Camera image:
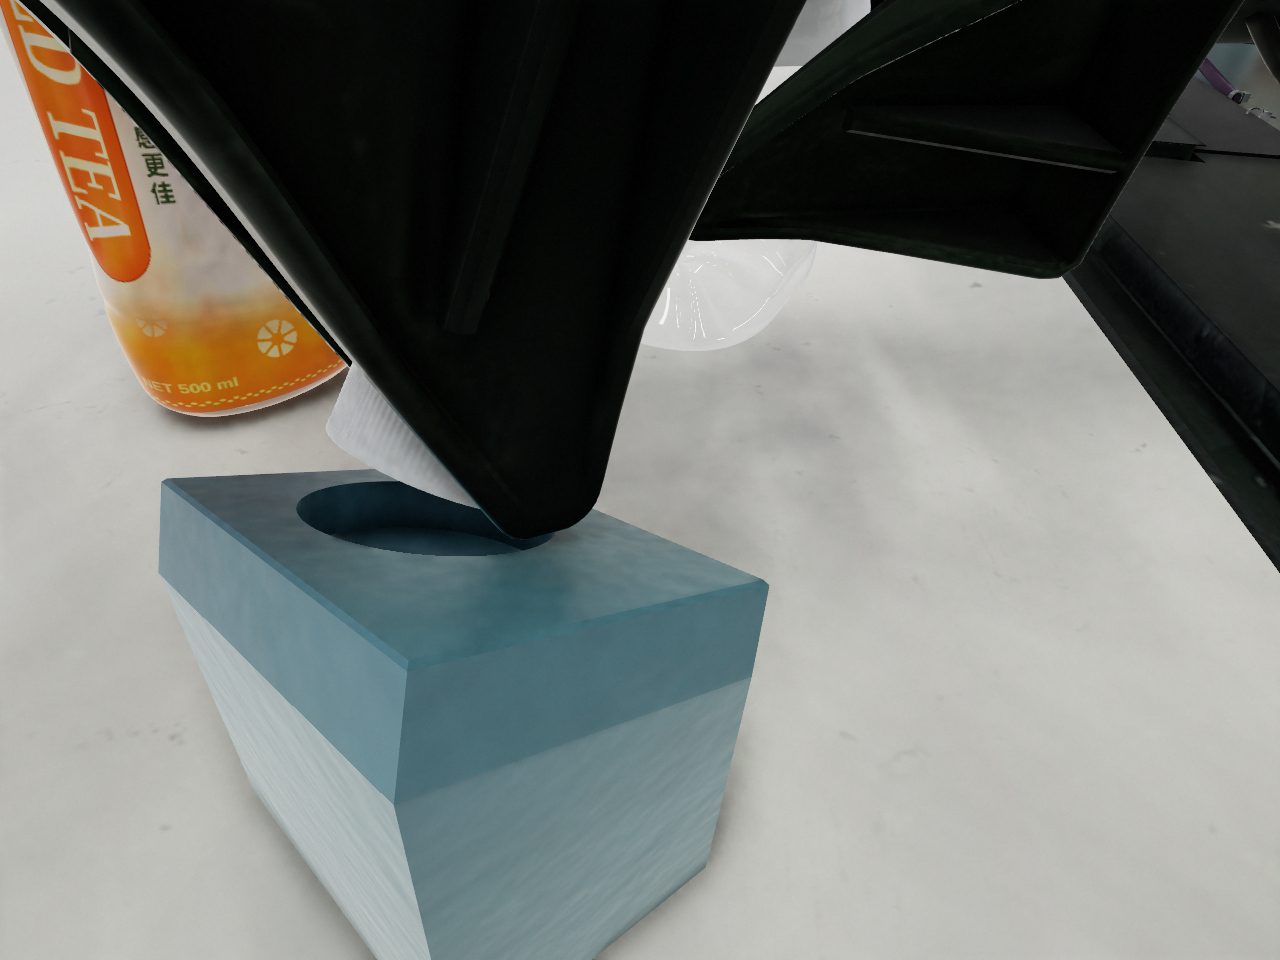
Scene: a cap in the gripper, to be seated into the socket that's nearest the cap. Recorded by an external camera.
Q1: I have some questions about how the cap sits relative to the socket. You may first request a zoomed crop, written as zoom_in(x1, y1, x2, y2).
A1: zoom_in(170, 130, 720, 680)
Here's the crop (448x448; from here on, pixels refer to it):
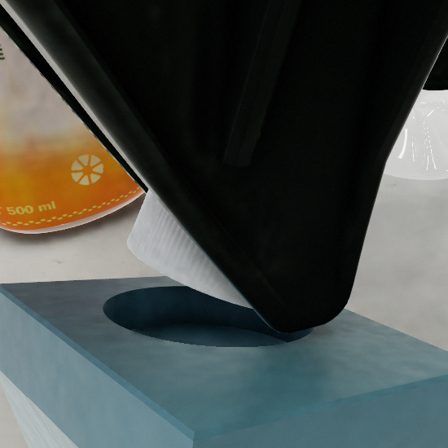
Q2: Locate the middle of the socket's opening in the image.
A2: [212, 312]
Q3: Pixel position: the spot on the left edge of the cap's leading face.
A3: [127, 240]
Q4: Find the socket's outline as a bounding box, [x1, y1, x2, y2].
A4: [103, 286, 314, 347]
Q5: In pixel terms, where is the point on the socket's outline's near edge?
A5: [209, 346]
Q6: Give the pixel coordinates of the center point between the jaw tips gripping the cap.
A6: [210, 272]
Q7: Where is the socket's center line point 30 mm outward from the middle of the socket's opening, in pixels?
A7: [231, 134]
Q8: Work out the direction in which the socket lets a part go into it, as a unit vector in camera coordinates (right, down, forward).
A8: [-0.15, 0.97, 0.21]
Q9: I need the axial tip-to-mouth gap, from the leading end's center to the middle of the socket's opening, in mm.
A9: 6.6
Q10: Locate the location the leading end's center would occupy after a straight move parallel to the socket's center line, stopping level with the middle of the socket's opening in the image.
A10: [212, 311]
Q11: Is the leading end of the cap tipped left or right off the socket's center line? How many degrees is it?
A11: 16 deg left
